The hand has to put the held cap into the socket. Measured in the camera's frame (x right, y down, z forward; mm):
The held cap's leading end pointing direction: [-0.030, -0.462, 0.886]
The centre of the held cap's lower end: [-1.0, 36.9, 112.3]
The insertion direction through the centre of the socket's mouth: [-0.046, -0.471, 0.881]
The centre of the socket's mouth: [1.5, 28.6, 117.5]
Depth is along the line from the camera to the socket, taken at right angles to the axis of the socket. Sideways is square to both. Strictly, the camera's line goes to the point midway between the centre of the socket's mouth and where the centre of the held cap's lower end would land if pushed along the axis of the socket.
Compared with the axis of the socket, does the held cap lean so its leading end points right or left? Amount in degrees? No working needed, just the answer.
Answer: right, 0.9°

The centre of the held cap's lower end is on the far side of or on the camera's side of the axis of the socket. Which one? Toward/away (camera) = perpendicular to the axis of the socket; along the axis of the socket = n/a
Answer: far side

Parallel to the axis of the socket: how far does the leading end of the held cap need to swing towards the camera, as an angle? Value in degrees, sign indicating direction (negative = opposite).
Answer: 0.6

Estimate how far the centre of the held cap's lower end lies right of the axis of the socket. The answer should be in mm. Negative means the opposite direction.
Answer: -3.2
